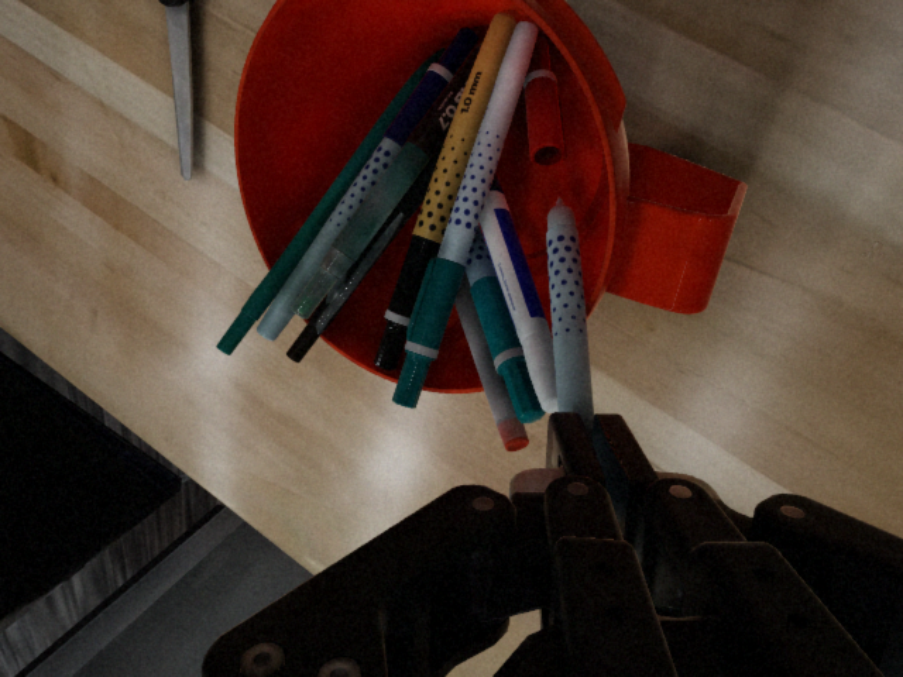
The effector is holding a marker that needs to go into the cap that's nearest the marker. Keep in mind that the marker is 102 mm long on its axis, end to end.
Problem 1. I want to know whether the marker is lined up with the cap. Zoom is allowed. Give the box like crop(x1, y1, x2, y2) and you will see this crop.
crop(450, 110, 640, 300)
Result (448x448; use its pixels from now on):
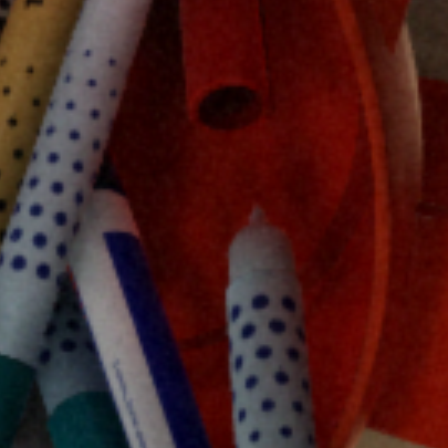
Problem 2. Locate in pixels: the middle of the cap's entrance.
(230,108)
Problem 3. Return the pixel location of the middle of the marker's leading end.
(257,205)
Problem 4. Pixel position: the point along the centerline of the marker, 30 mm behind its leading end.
(271,385)
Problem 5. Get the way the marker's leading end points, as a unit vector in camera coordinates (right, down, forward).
[0.02, -0.88, 0.48]
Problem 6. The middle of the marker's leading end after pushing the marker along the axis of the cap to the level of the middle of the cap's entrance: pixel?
(248,118)
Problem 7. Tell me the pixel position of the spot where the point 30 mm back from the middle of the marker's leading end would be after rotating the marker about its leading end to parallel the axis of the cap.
(276,392)
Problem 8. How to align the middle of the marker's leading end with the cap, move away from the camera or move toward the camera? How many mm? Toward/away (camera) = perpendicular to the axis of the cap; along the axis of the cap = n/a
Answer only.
Toward, 3 mm
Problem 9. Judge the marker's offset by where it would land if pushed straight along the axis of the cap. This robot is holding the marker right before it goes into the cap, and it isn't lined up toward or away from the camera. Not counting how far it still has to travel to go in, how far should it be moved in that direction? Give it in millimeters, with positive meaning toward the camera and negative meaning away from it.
+3 mm
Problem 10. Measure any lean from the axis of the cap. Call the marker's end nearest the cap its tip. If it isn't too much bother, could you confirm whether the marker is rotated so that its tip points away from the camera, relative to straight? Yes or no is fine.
Yes
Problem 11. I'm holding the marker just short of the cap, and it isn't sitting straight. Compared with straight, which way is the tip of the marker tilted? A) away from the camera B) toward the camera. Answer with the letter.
A
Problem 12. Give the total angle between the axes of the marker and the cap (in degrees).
4°
